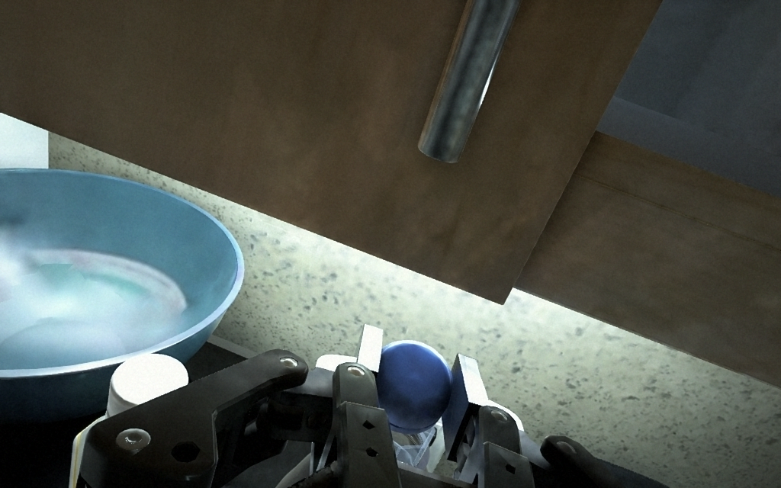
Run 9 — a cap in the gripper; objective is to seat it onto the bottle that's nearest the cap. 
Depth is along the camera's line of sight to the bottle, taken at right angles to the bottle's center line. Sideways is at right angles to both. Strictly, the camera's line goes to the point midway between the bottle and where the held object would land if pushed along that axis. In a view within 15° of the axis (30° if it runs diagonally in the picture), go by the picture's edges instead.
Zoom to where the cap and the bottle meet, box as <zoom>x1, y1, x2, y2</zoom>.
<zoom>330, 318, 500, 488</zoom>
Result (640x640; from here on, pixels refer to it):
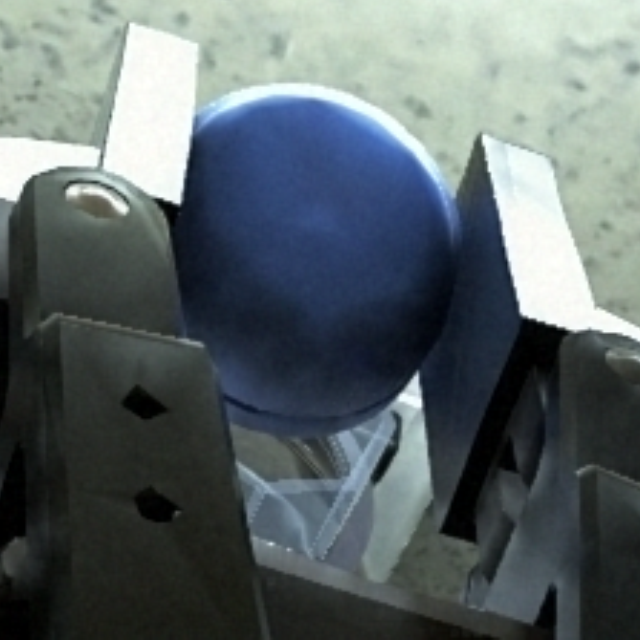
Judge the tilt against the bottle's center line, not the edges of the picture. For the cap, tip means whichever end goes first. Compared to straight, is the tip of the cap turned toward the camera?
No
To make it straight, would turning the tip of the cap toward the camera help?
Yes
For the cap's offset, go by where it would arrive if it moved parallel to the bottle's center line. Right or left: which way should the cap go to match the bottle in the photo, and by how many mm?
Right, 3.6 mm
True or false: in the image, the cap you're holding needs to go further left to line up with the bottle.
False
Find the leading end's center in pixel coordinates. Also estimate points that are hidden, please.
x=280, y=283
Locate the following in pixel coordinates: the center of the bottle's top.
x=272, y=384
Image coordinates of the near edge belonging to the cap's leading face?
x=215, y=417
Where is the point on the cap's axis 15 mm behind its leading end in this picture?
x=319, y=204
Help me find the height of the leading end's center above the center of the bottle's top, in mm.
12.5 mm
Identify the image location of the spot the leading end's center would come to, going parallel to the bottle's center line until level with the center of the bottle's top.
x=241, y=367
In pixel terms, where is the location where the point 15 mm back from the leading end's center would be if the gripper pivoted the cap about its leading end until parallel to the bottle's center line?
x=330, y=174
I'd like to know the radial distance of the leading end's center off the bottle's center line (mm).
3.6 mm
